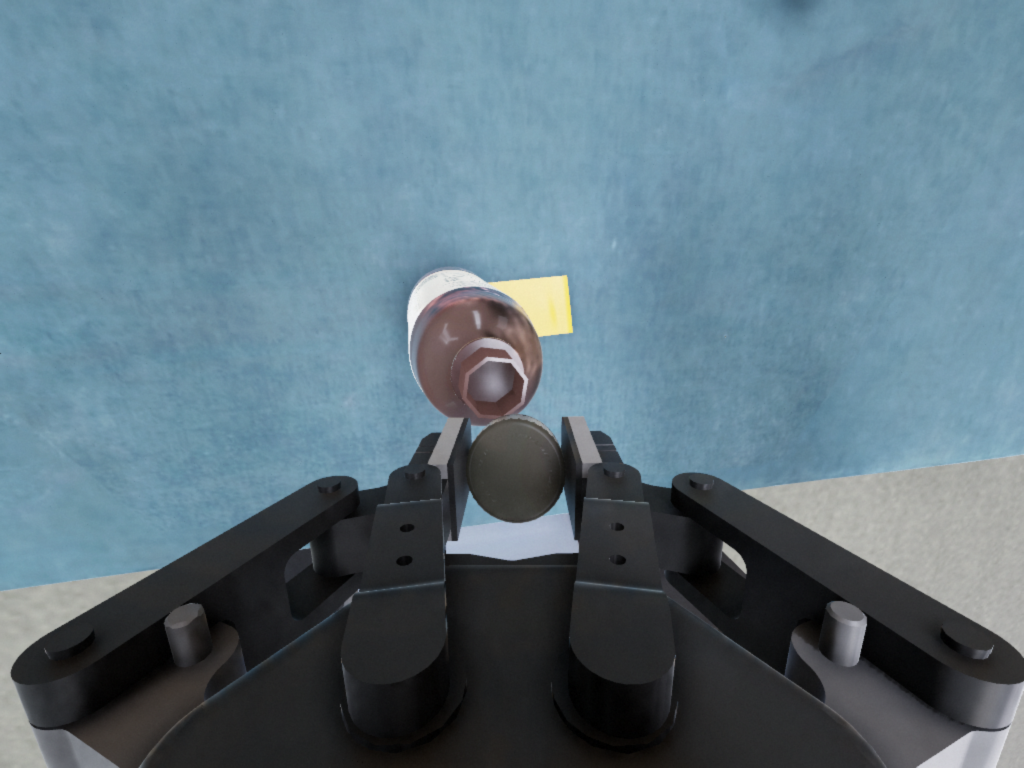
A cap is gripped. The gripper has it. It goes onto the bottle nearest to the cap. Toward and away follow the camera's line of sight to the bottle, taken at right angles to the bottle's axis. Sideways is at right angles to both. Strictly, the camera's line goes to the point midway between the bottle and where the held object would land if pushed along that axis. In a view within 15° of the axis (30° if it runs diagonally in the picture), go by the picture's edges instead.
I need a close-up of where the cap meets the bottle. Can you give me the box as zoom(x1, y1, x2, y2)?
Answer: zoom(400, 310, 650, 560)
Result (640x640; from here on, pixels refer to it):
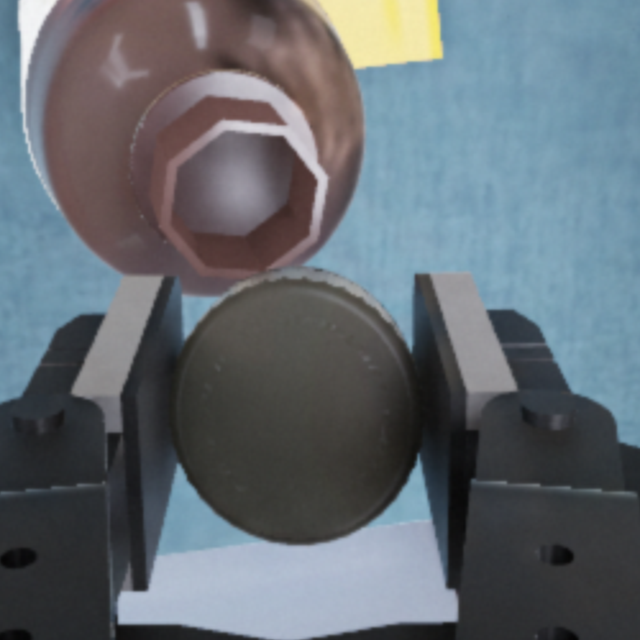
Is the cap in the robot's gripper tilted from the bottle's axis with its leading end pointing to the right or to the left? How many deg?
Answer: right, 4°
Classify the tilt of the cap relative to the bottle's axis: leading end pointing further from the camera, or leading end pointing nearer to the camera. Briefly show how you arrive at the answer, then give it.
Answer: Leading end at (299, 386)
10 mm back along its center line: (297, 399)
If it were straight, that would be at (317, 423)
The difference has a component of 27.3 px nearer to the camera
At about 7.38 px/mm, that's 27.3 / 7.38 = 3.7 mm
Its tail end leans asin(3.7 / 10) = 22° that way, so its leading end points further from the camera
Answer: further
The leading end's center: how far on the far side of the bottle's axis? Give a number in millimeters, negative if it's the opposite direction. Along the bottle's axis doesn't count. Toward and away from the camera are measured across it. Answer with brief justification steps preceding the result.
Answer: Leading end at (299, 386), bottle at (244, 201)
Gap along the axis ≈ 27.9 mm
Pushed straight on, it lands at (257, 304)
Its miss has a component of 96.2 px further from the camera
Scale that way ≈ 6.33 px/mm
Offset = 96.2 / 6.33 = 15.2 mm
Answer: 15.2
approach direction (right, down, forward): [-0.21, -0.29, 0.93]
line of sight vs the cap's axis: 9°
